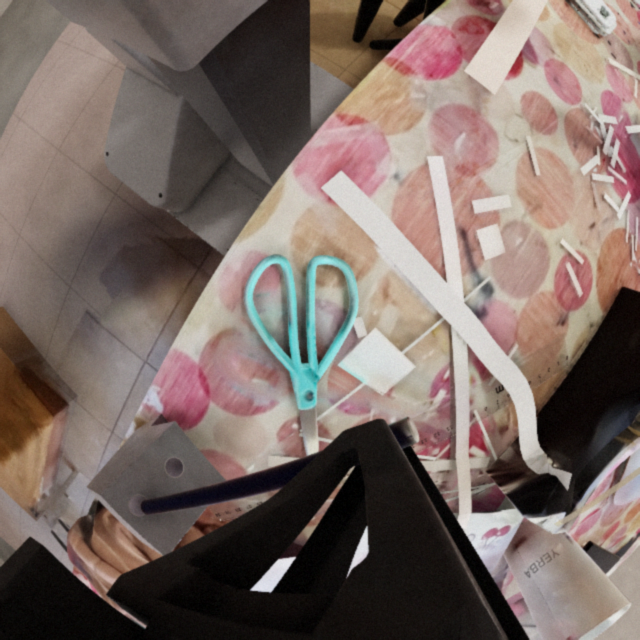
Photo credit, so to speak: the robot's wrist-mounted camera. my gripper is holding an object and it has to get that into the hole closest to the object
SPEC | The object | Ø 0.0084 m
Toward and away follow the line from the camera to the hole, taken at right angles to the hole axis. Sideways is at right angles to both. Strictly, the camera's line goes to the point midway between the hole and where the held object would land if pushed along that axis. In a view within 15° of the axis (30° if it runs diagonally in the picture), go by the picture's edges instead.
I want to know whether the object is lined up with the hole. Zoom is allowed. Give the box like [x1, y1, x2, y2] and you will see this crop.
[90, 460, 190, 560]
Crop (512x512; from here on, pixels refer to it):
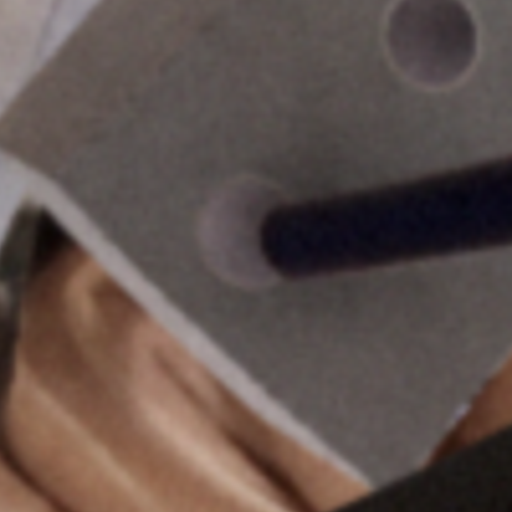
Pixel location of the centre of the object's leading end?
x=292, y=242
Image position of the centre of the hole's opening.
x=250, y=232
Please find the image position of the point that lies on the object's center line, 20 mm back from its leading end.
x=401, y=223
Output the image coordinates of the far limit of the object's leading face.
x=326, y=258
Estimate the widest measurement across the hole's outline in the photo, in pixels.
107
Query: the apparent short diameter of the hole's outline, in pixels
98
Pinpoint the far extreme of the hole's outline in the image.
x=298, y=252
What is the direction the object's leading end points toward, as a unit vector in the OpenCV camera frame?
[-0.84, 0.46, 0.30]
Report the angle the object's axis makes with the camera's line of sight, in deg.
32
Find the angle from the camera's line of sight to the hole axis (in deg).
19
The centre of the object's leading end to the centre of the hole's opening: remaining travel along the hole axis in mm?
4 mm
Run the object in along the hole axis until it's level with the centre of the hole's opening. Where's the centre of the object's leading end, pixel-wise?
x=277, y=236
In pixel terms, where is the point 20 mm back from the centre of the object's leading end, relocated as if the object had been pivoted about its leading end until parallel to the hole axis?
x=366, y=272
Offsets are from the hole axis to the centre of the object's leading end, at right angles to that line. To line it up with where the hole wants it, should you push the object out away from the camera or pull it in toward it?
Pull in
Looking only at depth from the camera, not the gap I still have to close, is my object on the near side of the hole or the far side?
It's on the far side.
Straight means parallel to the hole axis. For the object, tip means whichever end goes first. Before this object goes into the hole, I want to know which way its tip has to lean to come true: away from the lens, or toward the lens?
Away from the lens
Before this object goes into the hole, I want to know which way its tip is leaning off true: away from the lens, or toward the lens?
Toward the lens
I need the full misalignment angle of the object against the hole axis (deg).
18
